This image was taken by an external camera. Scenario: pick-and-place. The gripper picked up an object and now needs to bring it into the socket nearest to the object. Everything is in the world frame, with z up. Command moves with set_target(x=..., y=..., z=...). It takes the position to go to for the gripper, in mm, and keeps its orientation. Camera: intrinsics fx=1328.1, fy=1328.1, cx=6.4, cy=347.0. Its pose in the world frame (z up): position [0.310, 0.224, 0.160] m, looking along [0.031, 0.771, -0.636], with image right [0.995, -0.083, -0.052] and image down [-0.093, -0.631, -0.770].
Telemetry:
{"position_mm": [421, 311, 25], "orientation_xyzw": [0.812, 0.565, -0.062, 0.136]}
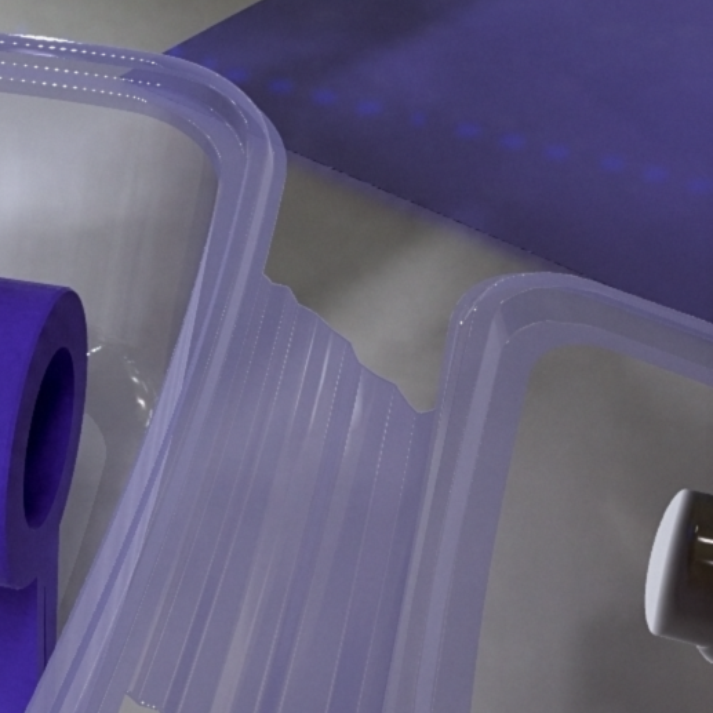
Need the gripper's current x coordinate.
421

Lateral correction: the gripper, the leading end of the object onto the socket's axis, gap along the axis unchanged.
set_target(x=421, y=310, z=28)

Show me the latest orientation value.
[0.812, 0.565, -0.062, 0.136]
